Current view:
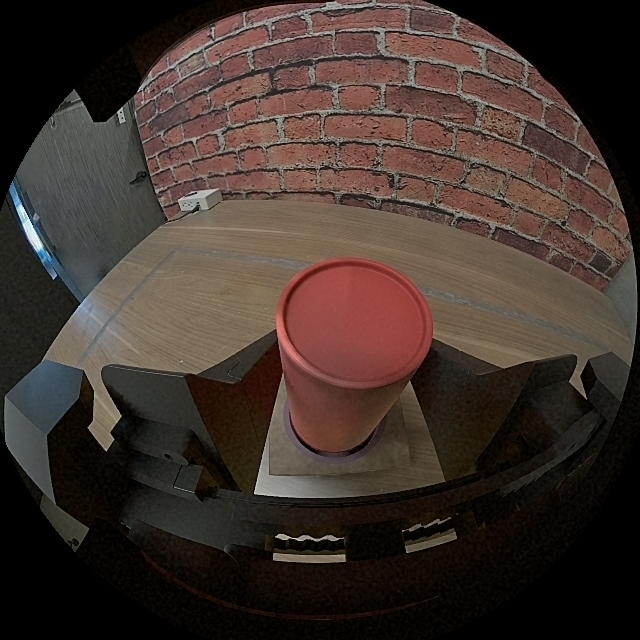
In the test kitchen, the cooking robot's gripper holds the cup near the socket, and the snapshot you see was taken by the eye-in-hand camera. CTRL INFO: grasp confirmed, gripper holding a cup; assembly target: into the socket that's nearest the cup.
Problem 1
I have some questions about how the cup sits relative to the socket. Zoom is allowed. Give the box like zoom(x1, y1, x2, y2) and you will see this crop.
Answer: zoom(220, 200, 550, 530)
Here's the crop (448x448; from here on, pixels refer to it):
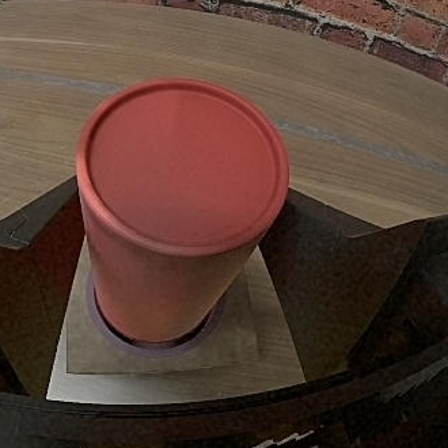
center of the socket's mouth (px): x=156, y=288
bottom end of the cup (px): x=155, y=284
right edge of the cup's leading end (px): x=214, y=285
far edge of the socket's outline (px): x=158, y=233
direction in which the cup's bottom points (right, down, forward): [0.00, 0.57, 0.82]

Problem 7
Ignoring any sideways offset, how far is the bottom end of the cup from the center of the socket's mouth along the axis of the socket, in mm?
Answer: Unclear at this size: probably 2 to 23 mm. A closer look would settle it.
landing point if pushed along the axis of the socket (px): x=155, y=287
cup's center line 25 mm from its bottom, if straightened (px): x=155, y=271

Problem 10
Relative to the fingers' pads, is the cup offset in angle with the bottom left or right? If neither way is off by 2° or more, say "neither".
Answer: neither

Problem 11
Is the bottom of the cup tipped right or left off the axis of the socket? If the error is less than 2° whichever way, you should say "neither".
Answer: left

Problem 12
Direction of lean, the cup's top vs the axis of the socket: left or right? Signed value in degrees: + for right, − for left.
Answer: 3

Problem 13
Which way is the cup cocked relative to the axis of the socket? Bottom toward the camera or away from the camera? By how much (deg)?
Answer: away, 4°
